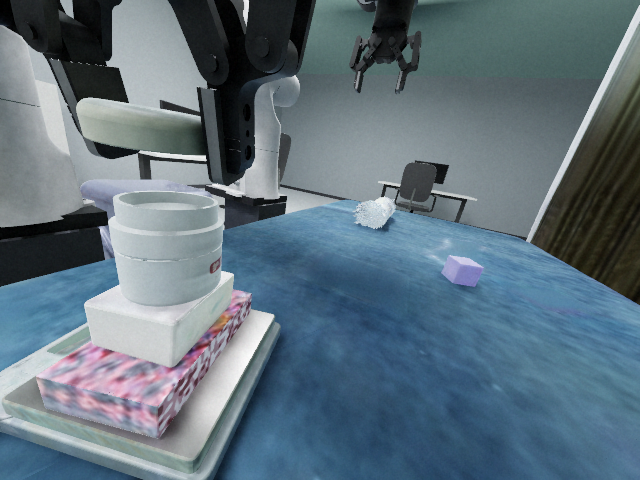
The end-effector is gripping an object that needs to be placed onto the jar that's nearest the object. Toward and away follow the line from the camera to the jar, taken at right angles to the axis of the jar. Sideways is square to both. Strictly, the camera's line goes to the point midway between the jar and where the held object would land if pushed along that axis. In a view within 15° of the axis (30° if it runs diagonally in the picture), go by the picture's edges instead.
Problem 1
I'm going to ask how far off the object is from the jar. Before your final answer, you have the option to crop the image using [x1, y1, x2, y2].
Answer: [10, 40, 230, 260]
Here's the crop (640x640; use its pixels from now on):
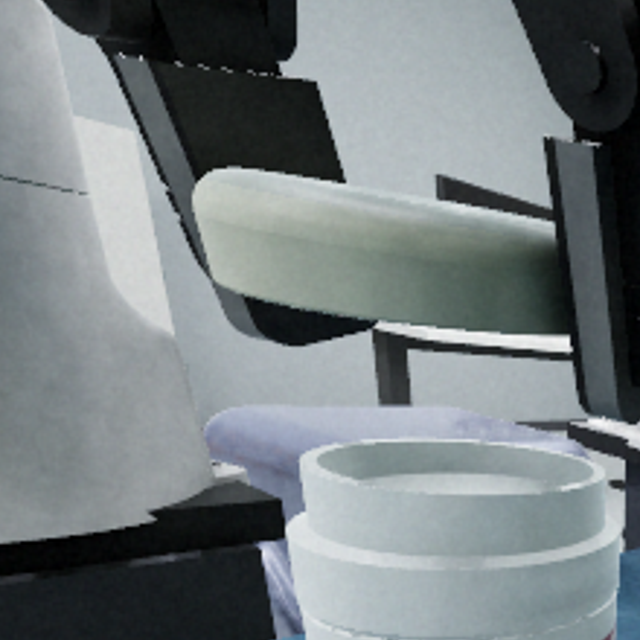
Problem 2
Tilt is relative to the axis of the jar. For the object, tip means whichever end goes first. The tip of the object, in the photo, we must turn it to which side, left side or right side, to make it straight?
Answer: left
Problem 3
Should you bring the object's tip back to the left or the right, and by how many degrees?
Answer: The left, 3°
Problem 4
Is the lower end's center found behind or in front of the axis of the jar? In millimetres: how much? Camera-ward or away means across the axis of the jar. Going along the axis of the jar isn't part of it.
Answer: Can't tell exactly from this view: probably between 4 mm in front and 7 mm behind. A closer look or another angle would help.
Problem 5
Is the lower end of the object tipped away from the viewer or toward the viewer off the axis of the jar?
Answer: Away
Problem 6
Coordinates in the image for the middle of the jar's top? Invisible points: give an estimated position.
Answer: [468, 463]
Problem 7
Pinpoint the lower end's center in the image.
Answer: [456, 303]
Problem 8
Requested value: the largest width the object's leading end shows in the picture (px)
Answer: 427
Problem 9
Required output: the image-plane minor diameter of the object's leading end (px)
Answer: 47
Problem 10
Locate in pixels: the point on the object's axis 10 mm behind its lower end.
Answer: [448, 234]
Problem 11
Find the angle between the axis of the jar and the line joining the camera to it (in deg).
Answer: 78
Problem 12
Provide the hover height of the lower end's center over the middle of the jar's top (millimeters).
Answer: 26
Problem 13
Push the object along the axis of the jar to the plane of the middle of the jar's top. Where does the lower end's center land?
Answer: [465, 463]
